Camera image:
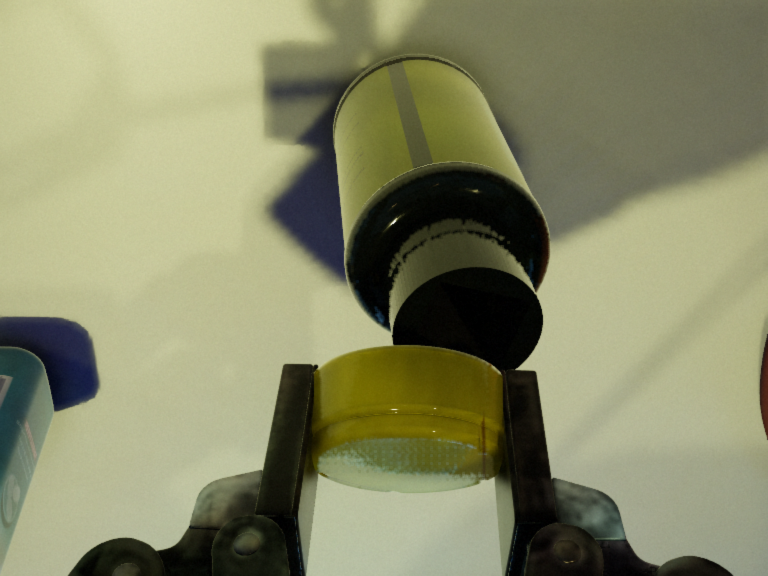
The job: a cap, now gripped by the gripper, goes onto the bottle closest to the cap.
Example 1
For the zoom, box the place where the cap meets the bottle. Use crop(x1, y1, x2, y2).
crop(220, 100, 640, 520)
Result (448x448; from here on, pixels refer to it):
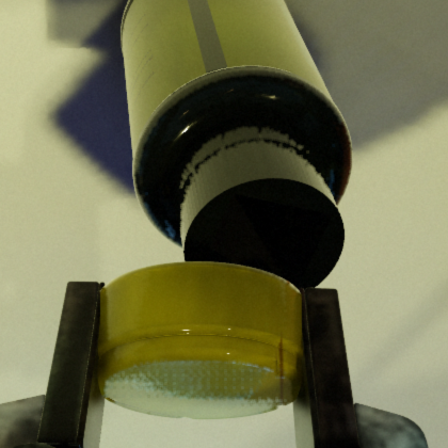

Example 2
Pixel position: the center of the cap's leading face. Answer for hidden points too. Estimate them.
[199, 305]

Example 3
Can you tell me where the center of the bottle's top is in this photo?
[264, 245]

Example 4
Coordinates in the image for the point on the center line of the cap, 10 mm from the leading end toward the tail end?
[199, 355]

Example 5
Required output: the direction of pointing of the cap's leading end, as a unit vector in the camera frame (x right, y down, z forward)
[0.02, -0.87, 0.49]

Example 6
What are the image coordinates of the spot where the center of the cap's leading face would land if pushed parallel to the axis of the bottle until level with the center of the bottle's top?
[194, 271]

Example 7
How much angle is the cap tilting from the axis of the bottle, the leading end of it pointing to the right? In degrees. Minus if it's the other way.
+10.8

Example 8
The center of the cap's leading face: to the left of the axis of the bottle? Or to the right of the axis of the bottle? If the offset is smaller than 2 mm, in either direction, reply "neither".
left

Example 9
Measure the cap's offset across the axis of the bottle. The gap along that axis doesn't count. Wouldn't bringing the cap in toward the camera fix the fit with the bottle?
Yes

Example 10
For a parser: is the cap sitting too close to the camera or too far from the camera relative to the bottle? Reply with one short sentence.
It is too far from the camera.

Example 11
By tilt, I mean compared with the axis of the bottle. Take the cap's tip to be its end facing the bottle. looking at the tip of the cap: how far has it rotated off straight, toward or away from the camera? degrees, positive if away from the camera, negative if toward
-24.7°

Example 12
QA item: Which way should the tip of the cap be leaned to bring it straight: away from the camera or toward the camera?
The tip should be leaned 24.7° away from the camera.
